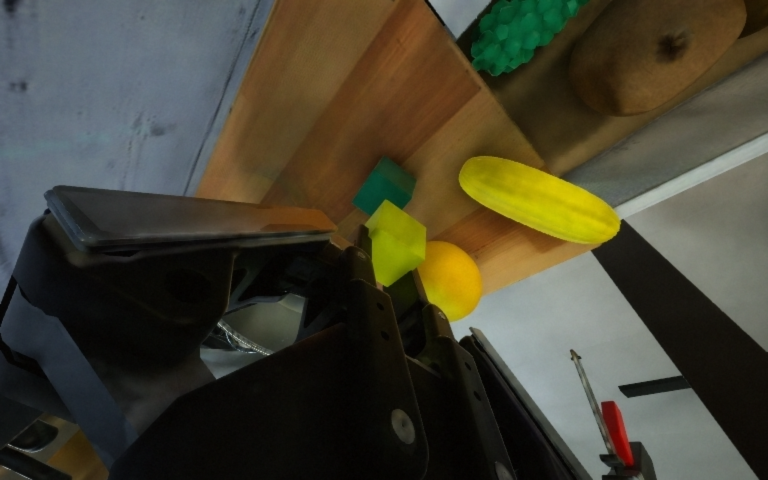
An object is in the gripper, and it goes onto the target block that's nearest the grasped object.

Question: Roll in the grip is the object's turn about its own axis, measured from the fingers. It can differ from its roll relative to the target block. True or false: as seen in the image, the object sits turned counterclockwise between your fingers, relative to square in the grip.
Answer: True
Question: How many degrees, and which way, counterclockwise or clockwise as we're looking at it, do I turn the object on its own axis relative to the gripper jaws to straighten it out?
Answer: 5 degrees clockwise
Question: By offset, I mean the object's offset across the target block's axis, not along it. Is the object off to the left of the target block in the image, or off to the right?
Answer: It's off to the right.
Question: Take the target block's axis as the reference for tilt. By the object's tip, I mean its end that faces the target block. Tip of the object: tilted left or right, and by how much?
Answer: Left by 4°
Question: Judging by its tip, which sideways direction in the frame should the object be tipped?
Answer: Right
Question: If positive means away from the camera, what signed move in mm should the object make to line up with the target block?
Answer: -4.0 mm
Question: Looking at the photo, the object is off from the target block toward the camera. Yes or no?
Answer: No
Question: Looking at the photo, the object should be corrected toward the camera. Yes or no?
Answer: Yes
